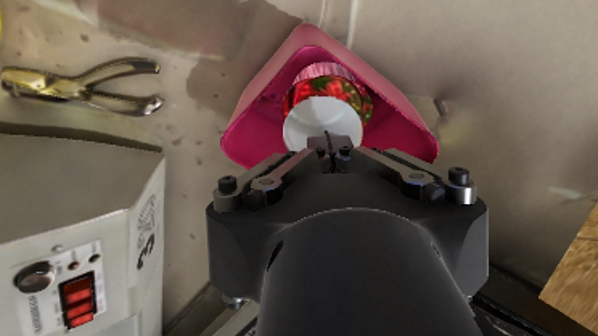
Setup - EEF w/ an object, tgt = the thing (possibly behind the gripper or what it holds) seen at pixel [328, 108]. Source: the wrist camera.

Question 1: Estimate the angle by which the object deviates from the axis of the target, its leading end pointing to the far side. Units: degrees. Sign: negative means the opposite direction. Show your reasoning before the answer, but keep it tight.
If it were straight, the object would be seen about 36° from end-on
It's seen about 28° from end-on
Its rear end leans 36 - 28 = 8° to the near side, so its leading end points to the far side
Answer: +8
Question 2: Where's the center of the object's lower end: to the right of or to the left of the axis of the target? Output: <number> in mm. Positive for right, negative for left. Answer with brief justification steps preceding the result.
Leading end at (322, 132), target at (328, 108)
Gap along the axis ≈ 30.0 mm
Pushed straight on, it lands at (319, 108)
Its miss has a component of 9.1 px left
Scale that way ≈ 1.34 px/mm
Offset = 9.1 / 1.34 = 6.8 mm
Answer: -6.8
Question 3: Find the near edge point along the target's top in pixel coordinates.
(323, 76)
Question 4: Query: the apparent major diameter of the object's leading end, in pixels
79 px
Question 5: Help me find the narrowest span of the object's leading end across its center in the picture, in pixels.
71 px
